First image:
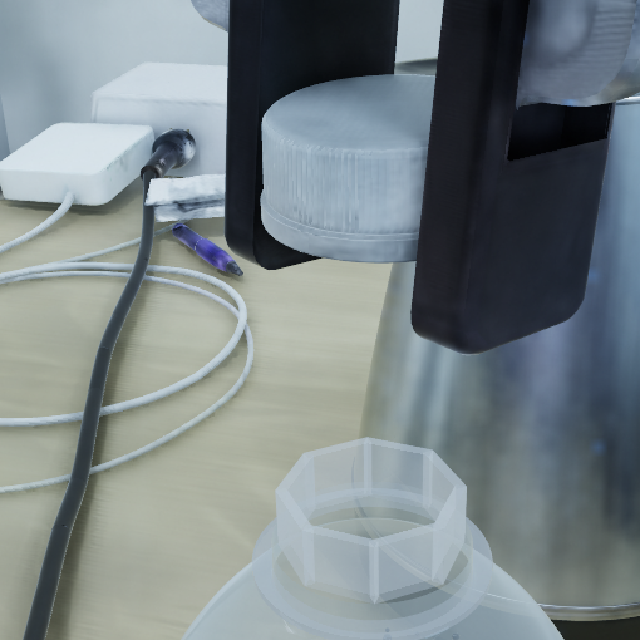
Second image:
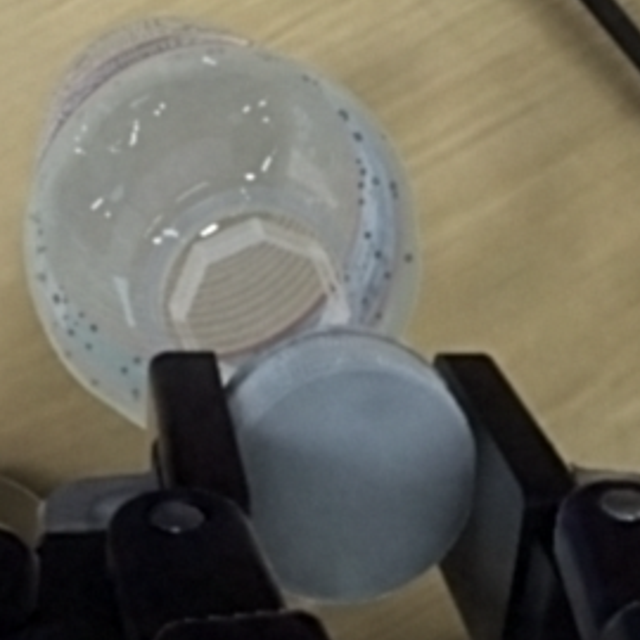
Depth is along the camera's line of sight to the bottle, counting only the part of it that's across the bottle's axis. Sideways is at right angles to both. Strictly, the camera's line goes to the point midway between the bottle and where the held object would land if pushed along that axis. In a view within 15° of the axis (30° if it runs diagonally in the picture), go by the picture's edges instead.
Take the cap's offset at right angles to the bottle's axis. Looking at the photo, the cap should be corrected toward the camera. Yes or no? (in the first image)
Yes

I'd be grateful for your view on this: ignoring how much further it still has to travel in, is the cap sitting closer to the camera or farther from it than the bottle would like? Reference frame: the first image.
farther

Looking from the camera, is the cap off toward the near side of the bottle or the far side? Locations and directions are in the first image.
Far side

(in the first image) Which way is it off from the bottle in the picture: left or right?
Right
